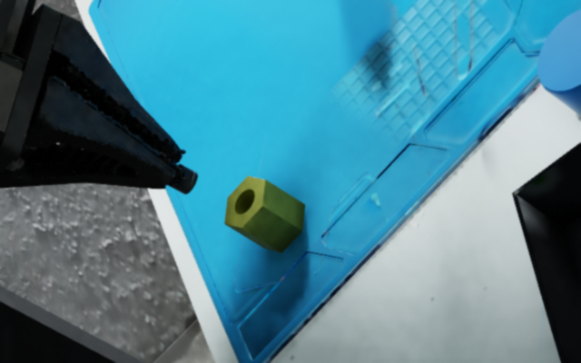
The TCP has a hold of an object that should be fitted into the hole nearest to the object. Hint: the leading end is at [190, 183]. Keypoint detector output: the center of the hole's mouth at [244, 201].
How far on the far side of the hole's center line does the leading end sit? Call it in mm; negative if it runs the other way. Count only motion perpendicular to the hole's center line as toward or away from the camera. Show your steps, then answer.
Leading end at [190, 183], hole at [244, 201]
Gap along the axis ≈ 27.9 mm
Pushed straight in, it lands at [237, 212]
Its miss has a component of 0.9 px to the far side
Scale that way ≈ 1.3 px/mm
Offset = 0.9 / 1.3 = 0.7 mm
Answer: 0.7
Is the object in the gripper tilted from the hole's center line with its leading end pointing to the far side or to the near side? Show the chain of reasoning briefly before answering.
Leading end at [190, 183]
10 mm back along its center line: [171, 172]
If it were straight, that would be at [173, 172]
The difference has a component of 2.2 px to the far side
At about 1.26 px/mm, that's 2.2 / 1.26 = 1.7 mm
Its tail end leans asin(1.7 / 10) = 10° that way, so its leading end points to the near side
Answer: Near side
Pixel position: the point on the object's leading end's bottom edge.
[184, 194]
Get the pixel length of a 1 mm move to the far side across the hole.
1.3
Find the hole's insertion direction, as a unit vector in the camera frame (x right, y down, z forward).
[0.69, 0.44, 0.57]
